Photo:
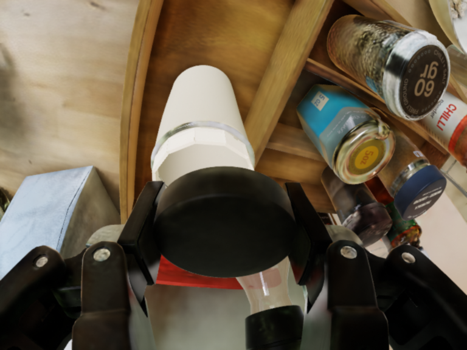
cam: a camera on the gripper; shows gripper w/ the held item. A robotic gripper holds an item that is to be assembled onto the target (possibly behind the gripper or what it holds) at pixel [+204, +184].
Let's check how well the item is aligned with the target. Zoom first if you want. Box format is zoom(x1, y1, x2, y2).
zoom(110, 110, 320, 320)
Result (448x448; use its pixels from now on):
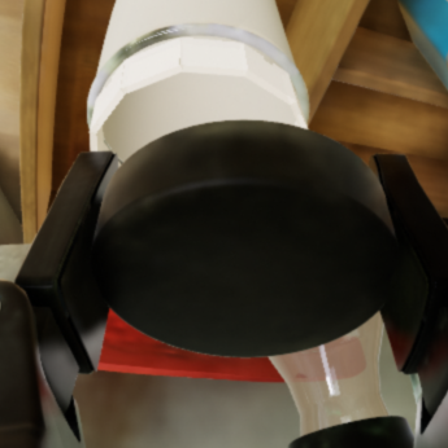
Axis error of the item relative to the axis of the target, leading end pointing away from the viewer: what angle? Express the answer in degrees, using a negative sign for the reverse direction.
3.1
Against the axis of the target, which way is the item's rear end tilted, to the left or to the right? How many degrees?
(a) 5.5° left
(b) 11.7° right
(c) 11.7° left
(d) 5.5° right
a
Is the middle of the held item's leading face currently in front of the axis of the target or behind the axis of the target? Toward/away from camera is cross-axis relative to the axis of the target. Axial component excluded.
behind
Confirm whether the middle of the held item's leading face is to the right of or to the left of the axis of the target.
right
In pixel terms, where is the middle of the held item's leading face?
[244, 231]
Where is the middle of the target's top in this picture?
[200, 159]
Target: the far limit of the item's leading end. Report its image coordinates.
[248, 305]
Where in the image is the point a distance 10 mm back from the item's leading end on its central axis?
[245, 276]
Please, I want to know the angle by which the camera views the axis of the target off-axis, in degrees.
44.0°
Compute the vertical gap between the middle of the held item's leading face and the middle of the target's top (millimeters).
17.0 mm
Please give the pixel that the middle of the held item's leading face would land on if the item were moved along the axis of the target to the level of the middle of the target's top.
[235, 164]
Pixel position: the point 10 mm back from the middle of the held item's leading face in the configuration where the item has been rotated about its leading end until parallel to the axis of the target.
[251, 278]
